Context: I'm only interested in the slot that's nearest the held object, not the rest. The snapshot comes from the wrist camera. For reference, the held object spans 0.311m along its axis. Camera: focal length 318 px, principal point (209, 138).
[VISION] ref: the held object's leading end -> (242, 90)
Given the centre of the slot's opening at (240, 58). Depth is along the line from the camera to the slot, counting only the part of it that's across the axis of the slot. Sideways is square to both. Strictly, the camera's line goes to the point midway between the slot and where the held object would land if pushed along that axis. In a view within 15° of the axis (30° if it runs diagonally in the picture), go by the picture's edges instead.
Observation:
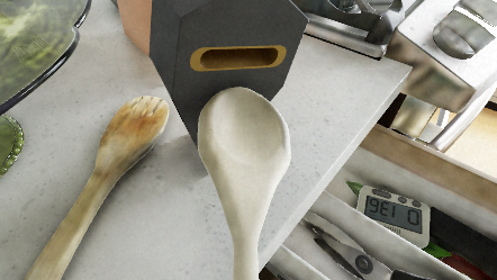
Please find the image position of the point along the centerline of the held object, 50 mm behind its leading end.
(244, 147)
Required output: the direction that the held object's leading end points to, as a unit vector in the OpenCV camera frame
[0.05, -0.74, 0.67]
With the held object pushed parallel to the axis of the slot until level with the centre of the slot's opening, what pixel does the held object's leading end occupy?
(240, 87)
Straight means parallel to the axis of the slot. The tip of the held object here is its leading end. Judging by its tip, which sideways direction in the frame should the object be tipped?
Left
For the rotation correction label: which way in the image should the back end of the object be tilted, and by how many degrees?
Right, 21.9°
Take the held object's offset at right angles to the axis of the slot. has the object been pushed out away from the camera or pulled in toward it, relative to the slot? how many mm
pushed out away from the camera, 19 mm
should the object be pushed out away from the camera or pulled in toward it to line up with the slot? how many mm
pulled in toward the camera, 19 mm
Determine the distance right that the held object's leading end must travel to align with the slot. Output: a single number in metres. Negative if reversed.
0.012
